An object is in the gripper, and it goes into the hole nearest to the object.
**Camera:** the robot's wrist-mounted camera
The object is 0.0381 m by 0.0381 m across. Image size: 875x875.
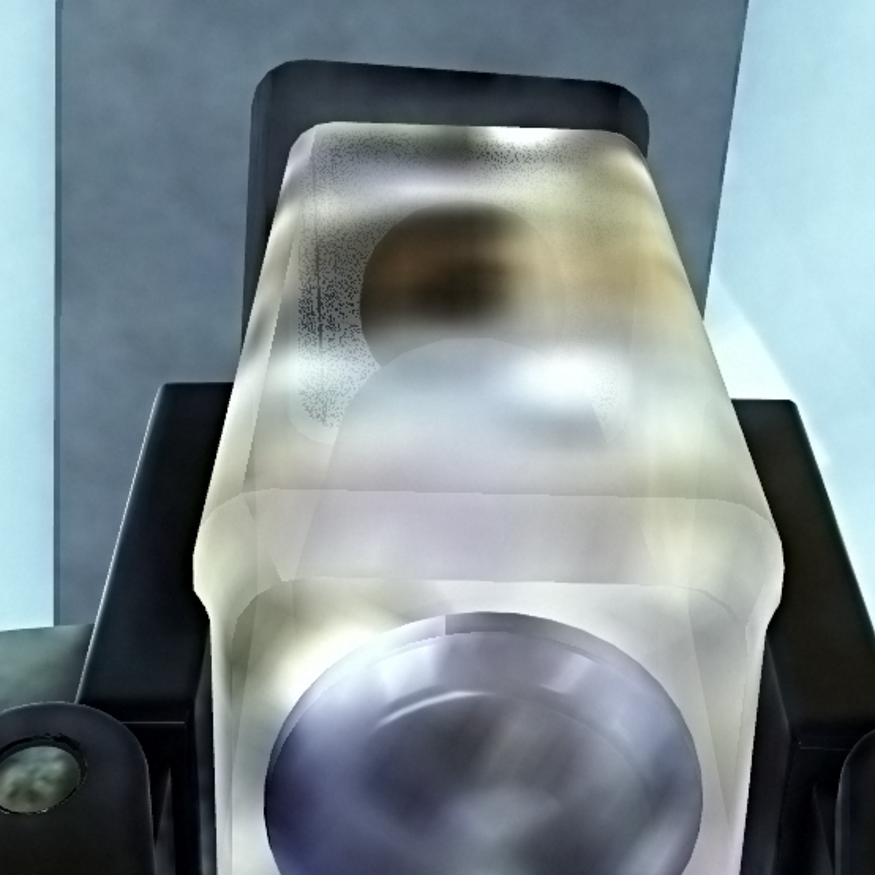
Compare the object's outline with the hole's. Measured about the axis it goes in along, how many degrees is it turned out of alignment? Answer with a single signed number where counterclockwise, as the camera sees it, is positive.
+2 degrees
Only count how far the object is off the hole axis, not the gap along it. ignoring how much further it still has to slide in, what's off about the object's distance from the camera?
it's too far
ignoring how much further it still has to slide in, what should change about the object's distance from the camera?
make it closer
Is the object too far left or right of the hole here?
right
